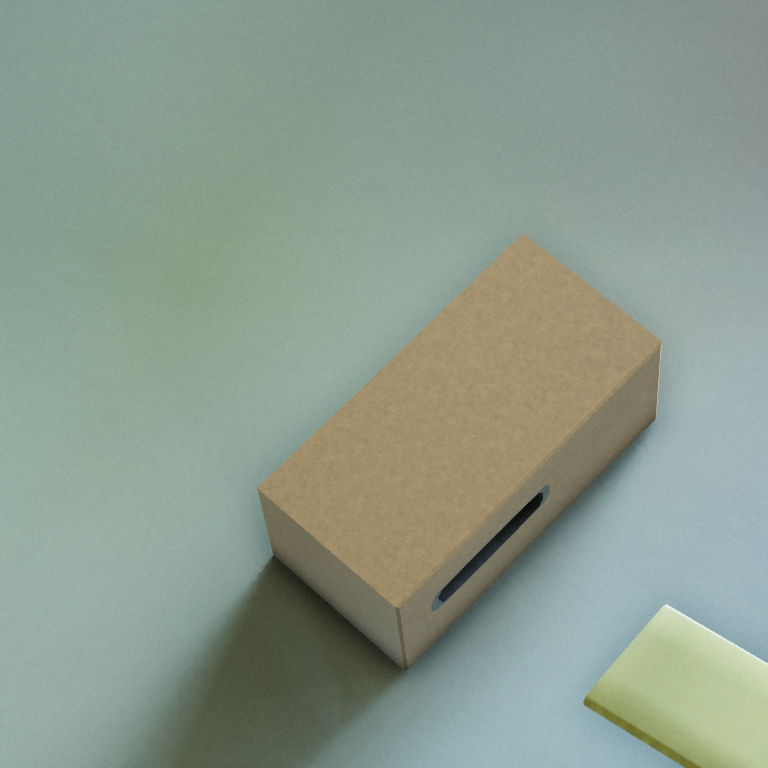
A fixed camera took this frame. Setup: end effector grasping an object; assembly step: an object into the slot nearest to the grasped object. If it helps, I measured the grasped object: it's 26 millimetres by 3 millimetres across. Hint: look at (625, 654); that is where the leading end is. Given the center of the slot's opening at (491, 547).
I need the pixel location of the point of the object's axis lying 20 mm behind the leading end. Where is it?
(712, 706)
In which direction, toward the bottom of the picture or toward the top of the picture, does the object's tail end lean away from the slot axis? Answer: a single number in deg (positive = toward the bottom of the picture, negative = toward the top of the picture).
-8.2
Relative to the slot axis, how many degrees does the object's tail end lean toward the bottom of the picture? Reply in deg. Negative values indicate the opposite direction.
-8.2
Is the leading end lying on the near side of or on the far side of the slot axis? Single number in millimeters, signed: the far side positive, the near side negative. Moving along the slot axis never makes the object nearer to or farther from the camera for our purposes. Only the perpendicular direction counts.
-10
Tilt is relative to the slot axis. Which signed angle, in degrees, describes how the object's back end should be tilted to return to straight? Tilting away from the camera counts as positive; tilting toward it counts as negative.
+9.2°
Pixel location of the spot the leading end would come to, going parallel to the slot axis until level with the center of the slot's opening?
(482, 534)
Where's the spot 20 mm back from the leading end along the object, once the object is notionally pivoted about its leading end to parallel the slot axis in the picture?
(707, 722)
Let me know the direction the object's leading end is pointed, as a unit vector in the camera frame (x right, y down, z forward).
[-0.76, -0.43, 0.49]
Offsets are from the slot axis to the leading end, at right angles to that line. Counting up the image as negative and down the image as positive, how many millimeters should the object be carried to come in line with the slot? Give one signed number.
+1 mm
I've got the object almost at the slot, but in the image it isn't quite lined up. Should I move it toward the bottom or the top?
bottom
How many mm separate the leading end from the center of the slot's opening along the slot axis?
36 mm
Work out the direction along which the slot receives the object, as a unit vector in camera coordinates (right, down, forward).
[-0.72, -0.59, 0.35]
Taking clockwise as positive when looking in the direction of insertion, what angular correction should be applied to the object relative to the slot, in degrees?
-5.3°
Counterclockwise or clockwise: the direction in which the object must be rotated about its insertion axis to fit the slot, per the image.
counterclockwise
